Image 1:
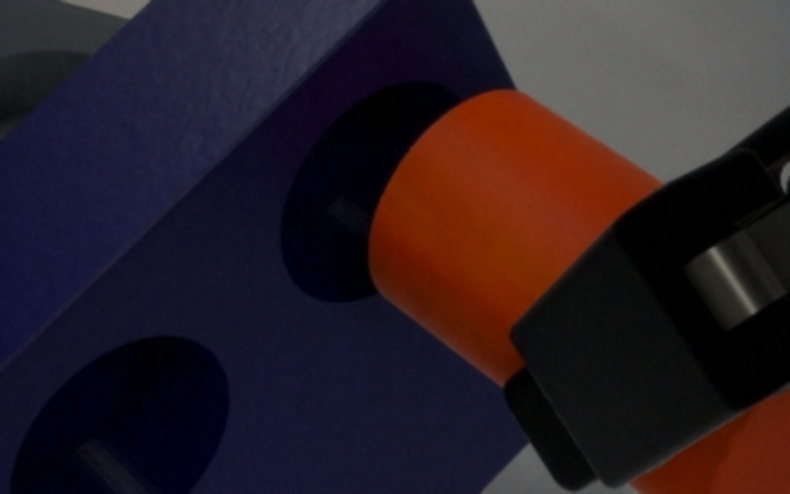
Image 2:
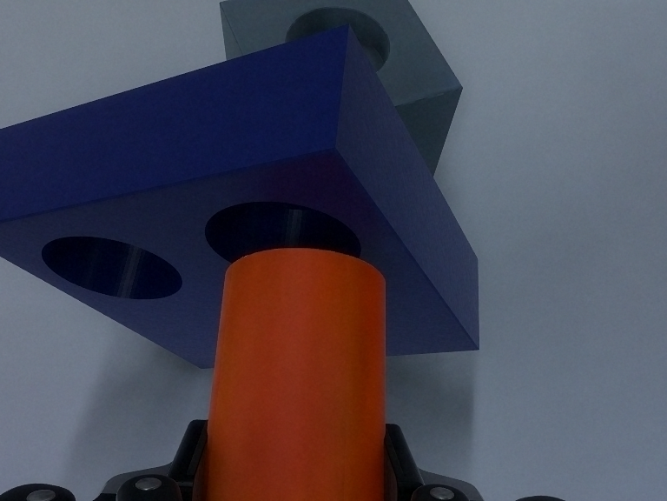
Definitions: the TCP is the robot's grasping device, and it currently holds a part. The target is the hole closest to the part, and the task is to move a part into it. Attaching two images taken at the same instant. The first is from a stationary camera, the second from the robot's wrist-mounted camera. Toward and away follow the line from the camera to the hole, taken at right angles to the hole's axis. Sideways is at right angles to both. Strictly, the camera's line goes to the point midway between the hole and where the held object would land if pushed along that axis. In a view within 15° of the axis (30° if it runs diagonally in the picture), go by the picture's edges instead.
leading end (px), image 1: (459, 199)
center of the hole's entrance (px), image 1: (381, 194)
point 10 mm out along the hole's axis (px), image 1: (415, 219)
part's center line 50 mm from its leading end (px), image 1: (661, 341)
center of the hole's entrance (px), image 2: (283, 244)
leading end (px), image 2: (305, 281)
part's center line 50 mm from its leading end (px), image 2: (294, 465)
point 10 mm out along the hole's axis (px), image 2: (278, 274)
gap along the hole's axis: 13 mm
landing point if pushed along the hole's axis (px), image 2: (310, 243)
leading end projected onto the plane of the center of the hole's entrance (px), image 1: (415, 167)

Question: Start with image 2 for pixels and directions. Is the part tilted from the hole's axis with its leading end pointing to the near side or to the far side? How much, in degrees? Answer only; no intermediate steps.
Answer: near side, 2.6 deg

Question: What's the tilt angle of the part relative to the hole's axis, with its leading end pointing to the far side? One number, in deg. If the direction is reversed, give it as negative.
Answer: -2.6

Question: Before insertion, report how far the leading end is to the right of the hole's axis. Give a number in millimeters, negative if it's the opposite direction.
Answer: 8

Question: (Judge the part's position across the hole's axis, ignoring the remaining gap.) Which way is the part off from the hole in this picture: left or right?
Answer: right

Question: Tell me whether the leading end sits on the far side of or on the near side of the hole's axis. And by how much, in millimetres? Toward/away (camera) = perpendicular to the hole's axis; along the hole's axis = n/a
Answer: near side, 3 mm

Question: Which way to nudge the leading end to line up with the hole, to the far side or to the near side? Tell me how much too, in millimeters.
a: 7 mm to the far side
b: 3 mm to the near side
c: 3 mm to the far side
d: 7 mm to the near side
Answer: c

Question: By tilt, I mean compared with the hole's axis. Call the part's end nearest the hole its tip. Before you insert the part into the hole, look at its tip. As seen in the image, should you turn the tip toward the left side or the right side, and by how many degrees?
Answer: The right side, 3.4 degrees

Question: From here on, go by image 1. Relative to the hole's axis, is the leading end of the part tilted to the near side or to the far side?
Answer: near side

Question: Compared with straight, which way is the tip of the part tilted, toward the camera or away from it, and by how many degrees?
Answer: Toward the camera, 4.3°
